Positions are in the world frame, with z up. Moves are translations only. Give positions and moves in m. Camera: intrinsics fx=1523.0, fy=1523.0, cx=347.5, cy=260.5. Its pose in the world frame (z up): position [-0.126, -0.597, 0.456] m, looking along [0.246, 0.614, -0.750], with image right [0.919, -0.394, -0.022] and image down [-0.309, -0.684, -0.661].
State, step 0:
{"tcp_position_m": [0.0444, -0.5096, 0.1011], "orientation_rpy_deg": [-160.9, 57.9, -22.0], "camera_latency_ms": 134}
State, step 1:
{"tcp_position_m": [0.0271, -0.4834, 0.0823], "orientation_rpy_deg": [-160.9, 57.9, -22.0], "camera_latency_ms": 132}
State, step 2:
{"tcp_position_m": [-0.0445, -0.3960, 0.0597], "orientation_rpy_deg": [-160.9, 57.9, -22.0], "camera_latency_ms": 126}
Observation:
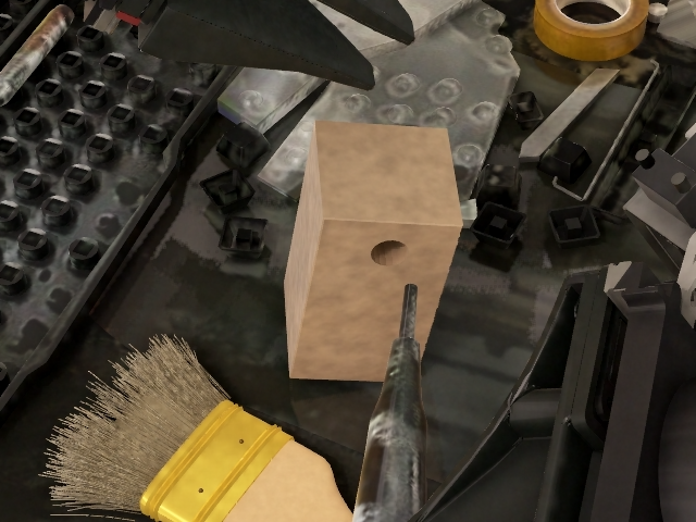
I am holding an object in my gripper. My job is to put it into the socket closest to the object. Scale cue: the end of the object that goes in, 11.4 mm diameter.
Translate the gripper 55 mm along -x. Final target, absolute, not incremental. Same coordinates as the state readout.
[-0.0995, -0.3960, 0.0597]
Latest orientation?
[-160.9, 57.9, -22.0]
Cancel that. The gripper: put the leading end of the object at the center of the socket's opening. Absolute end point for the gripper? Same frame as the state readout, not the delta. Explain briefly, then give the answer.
Now at [-0.0445, -0.3960, 0.0597]
Move by [-0.0007, 0.0156, 0.0014]
x: -0.0445 - 0.0007 = -0.0452
y: -0.3960 + 0.0156 = -0.3804
z: 0.0597 + 0.0014 = 0.0611
Answer: [-0.0452, -0.3804, 0.0611]
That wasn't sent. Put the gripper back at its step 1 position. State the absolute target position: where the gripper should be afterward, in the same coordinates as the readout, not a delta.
[0.0271, -0.4834, 0.0823]
